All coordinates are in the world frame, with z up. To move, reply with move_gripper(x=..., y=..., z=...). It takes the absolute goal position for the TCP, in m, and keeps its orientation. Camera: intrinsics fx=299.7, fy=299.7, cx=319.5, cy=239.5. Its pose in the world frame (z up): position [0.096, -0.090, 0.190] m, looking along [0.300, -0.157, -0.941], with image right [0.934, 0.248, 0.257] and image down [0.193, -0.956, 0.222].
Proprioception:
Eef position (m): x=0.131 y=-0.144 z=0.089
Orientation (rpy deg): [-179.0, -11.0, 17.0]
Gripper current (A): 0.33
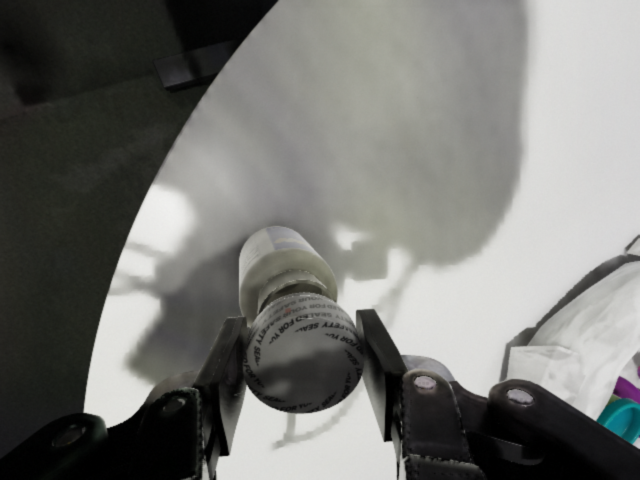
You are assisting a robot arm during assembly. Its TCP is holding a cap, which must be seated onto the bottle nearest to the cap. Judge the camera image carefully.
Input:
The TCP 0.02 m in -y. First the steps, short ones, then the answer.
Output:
Now at x=0.131 y=-0.144 z=0.089
Move by x=0.000 y=-0.020 z=0.000
x: 0.131 + 0.000 = 0.131
y: -0.144 - 0.020 = -0.164
z: 0.089 + 0.000 = 0.089
So: move_gripper(x=0.131, y=-0.164, z=0.089)

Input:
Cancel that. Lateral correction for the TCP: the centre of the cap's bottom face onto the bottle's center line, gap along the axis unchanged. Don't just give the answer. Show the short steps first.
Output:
Now at x=0.131 y=-0.144 z=0.089
Move by x=-0.001 y=0.003 z=0.000
x: 0.131 - 0.001 = 0.130
y: -0.144 + 0.003 = -0.141
z: 0.089 + 0.000 = 0.089
So: move_gripper(x=0.130, y=-0.141, z=0.089)
